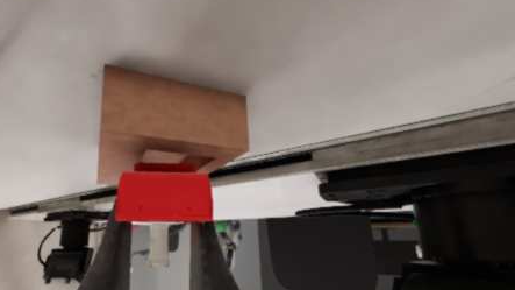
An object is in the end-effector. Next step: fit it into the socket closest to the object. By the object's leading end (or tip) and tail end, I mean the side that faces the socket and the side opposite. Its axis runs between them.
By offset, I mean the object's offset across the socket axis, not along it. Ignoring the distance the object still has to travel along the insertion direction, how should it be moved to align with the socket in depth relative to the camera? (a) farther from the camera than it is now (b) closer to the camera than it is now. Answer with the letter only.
a
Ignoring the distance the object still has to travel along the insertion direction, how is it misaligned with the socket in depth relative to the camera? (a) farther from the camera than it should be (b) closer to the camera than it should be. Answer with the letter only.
b
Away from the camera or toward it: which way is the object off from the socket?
toward
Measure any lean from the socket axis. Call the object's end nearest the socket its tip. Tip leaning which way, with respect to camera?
Toward the camera.
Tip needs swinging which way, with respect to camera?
Away from the camera.
